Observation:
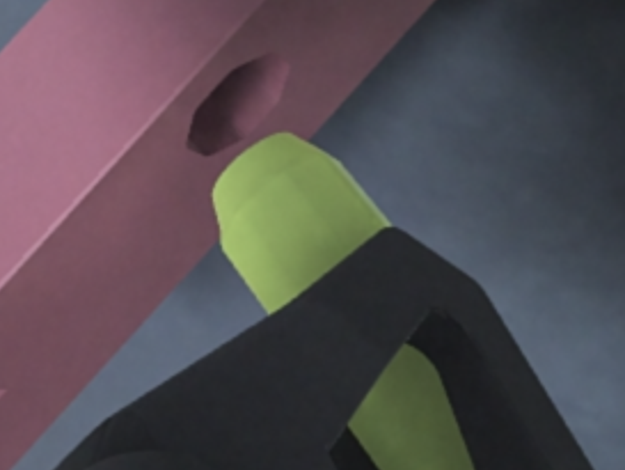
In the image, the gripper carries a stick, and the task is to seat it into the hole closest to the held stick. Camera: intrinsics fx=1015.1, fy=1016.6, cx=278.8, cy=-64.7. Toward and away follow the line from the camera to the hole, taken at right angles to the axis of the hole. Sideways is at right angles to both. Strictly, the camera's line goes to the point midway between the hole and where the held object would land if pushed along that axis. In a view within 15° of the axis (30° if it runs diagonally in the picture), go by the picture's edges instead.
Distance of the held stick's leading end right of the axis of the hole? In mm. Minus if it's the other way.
-4.5
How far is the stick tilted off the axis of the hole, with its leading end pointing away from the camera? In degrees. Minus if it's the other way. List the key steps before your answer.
Leading end at (252, 166)
30 mm back along its center line: (396, 353)
If it were straight, that would be at (411, 335)
The difference has a component of 2.5 px away from the camera
At about 1.72 px/mm, that's 2.5 / 1.72 = 1.5 mm
Its back end leans asin(1.5 / 30) = 3° that way, so its leading end points toward the camera
Answer: -3
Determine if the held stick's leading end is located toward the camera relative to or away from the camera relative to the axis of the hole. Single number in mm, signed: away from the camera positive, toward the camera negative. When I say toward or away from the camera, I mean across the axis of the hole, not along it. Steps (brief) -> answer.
Leading end at (252, 166), hole at (239, 105)
Gap along the axis ≈ 12.4 mm
Pushed straight in, it lands at (197, 106)
Its miss has a component of 28.5 px toward the camera
Scale that way ≈ 3.12 px/mm
Offset = 28.5 / 3.12 = 9.1 mm
Answer: -9.1
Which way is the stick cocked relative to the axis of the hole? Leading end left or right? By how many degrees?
5° right
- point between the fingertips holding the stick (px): (379, 315)
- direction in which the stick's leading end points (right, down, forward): [-0.59, -0.64, 0.49]
